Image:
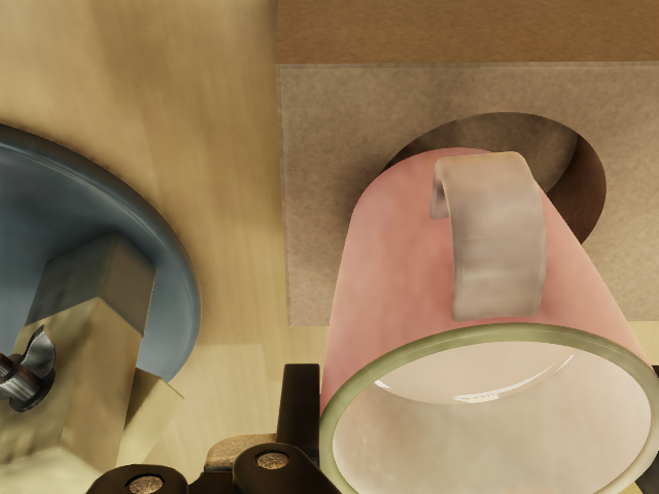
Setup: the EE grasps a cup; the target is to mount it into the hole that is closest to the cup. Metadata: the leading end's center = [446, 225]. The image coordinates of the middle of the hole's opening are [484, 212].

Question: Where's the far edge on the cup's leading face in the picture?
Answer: [463, 292]
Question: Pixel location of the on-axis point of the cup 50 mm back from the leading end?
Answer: [476, 380]
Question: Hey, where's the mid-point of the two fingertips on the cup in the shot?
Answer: [465, 392]
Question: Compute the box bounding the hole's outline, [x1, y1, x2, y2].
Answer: [365, 112, 606, 292]
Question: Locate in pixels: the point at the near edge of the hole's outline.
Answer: [464, 117]
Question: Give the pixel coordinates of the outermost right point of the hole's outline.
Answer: [606, 183]
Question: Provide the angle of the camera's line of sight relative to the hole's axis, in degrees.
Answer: 43 deg
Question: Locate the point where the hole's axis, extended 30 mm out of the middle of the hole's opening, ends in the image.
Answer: [507, 299]
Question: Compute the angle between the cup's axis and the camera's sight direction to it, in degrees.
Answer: 40 deg
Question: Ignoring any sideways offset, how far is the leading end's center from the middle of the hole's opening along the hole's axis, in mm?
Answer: 1.9 mm
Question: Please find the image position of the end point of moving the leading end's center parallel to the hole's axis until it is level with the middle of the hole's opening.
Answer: [445, 220]
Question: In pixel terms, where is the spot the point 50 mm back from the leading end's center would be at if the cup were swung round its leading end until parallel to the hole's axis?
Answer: [480, 388]
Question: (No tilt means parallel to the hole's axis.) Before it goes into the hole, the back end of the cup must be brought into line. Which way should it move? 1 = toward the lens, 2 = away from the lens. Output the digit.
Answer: 2
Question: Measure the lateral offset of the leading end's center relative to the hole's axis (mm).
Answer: 10.0 mm
